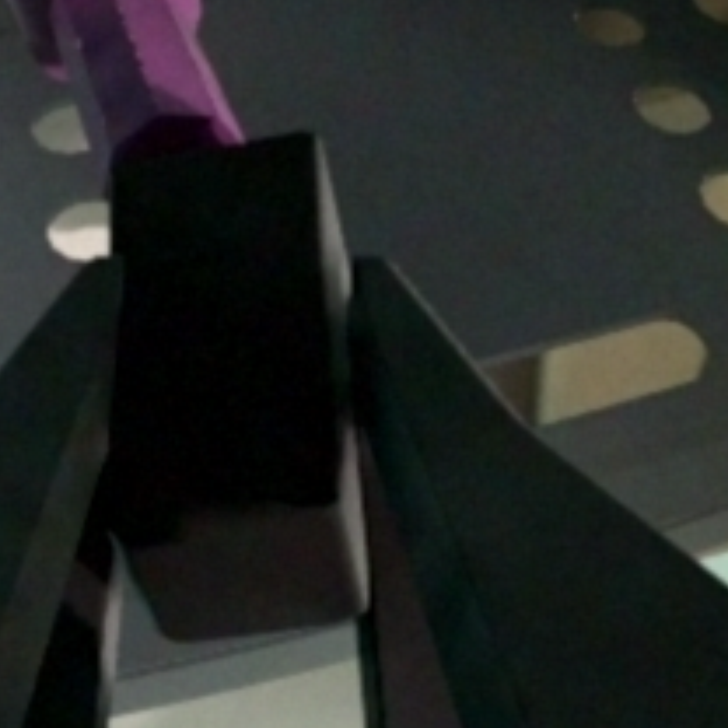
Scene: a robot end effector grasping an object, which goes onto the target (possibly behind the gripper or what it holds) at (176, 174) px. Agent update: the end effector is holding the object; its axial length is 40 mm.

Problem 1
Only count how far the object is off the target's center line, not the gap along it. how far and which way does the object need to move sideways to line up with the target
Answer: 3.0 mm left
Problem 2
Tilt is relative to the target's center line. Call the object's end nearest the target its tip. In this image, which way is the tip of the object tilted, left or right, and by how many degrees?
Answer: Right, 14 degrees
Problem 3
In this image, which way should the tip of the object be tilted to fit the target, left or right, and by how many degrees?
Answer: Left, 14 degrees
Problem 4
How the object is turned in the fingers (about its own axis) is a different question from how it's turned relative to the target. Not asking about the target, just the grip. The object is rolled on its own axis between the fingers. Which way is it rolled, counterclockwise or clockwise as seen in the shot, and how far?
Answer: Counterclockwise, 12°
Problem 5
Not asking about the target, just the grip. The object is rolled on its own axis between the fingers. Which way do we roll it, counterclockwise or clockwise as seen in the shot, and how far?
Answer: Clockwise, 12°
